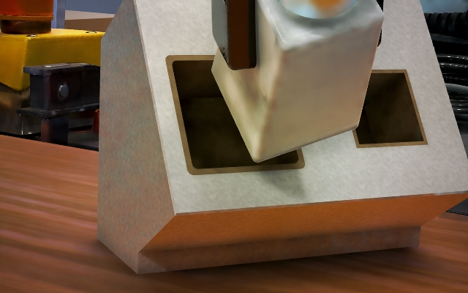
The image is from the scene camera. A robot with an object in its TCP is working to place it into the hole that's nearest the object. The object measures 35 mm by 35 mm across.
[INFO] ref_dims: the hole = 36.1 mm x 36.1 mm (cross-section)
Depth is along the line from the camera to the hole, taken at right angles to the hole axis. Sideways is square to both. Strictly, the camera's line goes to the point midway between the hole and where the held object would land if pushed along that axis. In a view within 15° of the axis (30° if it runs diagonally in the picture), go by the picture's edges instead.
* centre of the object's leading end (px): (283, 98)
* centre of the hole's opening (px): (235, 112)
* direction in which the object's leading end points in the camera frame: [-0.08, 0.45, 0.89]
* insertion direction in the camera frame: [-0.38, 0.39, 0.84]
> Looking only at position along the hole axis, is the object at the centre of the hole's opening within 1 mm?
no
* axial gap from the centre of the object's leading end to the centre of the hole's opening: 10 mm
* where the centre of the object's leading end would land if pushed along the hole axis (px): (269, 113)
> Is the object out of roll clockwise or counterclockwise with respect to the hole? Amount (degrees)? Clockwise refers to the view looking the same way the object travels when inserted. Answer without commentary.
10 degrees counterclockwise
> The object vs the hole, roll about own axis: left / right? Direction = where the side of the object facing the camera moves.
right
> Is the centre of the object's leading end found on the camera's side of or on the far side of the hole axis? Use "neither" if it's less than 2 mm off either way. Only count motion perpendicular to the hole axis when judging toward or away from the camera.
far side
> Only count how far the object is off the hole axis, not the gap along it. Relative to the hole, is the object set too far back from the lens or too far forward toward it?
Too far back from the lens, 9 mm.
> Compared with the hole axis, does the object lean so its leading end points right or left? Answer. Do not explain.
right
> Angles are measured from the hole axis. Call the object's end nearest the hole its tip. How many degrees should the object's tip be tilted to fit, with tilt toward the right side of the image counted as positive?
-15°
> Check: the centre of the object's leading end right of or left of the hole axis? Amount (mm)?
8 mm right
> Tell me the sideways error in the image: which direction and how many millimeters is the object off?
Right, 8 mm
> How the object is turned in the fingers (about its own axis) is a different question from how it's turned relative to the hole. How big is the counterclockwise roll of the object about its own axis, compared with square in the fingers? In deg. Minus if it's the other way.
9
